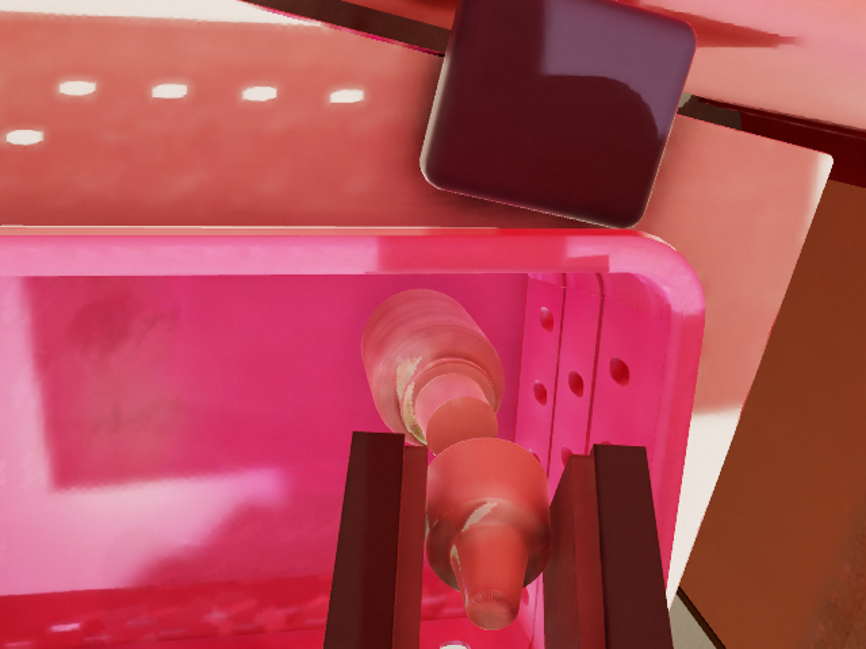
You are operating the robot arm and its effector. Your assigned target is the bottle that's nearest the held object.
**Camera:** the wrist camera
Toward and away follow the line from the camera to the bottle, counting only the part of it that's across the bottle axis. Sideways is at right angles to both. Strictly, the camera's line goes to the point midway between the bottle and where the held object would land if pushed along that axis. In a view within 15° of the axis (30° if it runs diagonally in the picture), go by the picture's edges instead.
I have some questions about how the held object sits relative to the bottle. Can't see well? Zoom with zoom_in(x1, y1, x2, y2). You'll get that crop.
zoom_in(250, 269, 630, 649)
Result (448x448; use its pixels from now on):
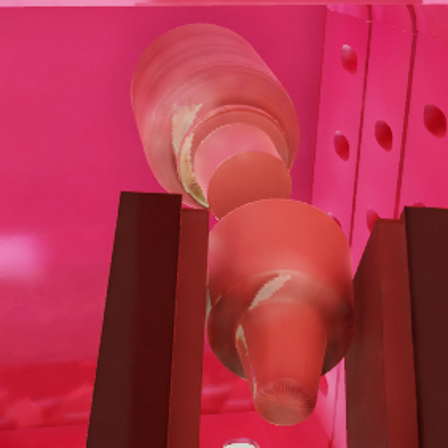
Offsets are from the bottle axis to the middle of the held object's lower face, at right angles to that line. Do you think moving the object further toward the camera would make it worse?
Yes
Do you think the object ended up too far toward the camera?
Yes
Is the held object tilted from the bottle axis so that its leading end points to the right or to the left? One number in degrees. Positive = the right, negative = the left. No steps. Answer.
+14
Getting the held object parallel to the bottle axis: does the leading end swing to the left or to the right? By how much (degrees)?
left, 14 degrees
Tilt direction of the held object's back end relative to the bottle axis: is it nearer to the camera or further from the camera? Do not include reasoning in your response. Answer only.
further
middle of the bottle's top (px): (249, 190)
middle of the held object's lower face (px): (275, 258)
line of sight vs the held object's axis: 37 degrees
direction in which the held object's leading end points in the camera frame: [0.01, -0.45, 0.89]
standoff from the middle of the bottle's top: 24.0 mm
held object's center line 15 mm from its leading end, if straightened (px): (307, 322)
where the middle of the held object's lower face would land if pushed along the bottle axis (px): (237, 180)
